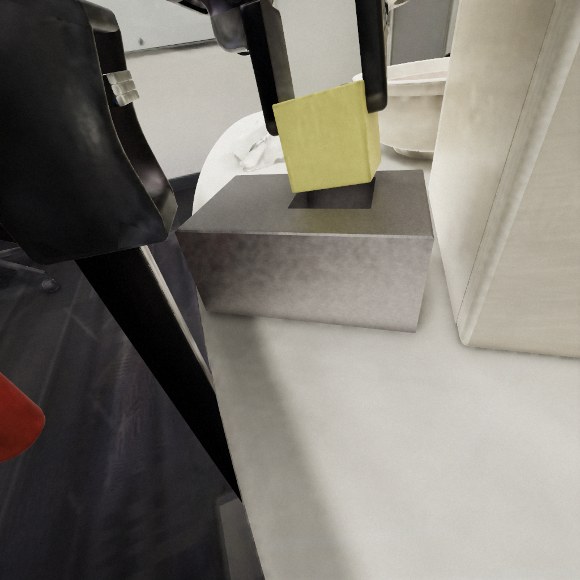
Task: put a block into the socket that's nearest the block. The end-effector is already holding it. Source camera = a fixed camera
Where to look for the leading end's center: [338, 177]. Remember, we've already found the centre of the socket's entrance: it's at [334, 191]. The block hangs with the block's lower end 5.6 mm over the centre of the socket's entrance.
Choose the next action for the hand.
Tilt the block's top 7 deg right and 7 deg towards the camera, pivoting on its leading end. Twist it 4 deg counterclockwise, as seen from its top. Shift the block 2.0 mm left and 0.8 mm towards the camera. Then push it straight in.
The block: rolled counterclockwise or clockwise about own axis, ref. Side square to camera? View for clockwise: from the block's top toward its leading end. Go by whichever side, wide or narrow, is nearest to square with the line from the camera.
Clockwise
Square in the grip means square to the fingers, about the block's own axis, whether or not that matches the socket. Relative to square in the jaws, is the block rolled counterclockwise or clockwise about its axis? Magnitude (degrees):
Clockwise, 5 deg
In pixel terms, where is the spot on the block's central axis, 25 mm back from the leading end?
[328, 106]
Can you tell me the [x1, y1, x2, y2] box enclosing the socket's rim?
[287, 176, 375, 208]
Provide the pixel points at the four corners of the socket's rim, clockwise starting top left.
[305, 178], [375, 176], [371, 208], [287, 208]
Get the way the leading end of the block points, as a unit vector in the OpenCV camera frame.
[0.23, 0.83, 0.50]
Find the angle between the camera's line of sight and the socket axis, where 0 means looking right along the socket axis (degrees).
68 deg
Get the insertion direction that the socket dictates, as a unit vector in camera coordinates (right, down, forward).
[0.12, 0.77, 0.63]
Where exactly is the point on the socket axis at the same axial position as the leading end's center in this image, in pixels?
[333, 178]
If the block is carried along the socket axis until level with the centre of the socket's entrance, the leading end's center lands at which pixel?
[338, 190]
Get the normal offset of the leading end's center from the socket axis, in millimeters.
2.2 mm
